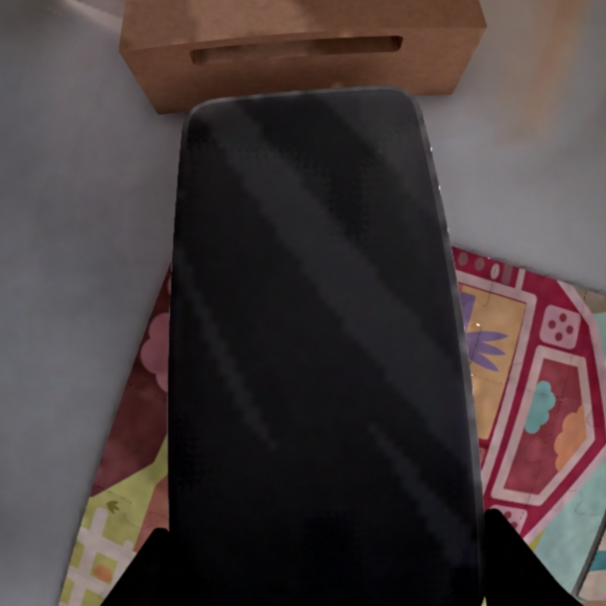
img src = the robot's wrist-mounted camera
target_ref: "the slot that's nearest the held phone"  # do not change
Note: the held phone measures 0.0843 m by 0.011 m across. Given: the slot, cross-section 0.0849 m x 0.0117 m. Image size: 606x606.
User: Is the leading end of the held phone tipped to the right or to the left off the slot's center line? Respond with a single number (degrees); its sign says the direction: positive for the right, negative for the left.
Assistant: 0
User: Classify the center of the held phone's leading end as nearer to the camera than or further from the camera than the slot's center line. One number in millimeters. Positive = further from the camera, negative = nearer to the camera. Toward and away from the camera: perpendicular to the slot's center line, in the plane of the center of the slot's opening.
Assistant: -6.5
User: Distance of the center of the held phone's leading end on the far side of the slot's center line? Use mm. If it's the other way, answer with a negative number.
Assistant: -6.5
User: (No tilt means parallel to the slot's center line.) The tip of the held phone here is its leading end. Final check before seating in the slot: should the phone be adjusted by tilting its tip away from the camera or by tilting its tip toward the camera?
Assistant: It should be adjusted by tilting its tip 11° toward the camera.
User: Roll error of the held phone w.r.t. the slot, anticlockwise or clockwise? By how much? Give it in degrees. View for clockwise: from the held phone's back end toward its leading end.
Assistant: 2 degrees anticlockwise
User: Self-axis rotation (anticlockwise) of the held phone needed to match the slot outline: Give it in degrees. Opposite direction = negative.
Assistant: -2
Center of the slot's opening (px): (296, 48)
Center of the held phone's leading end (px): (300, 97)
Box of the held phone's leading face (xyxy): [199, 82, 398, 115]
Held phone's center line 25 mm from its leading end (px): (304, 155)
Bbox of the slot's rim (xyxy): [189, 35, 403, 64]
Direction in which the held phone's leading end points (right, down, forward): [-0.04, -0.89, 0.46]
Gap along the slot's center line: 26.1 mm
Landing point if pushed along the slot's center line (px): (295, 39)
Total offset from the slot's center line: 6.5 mm
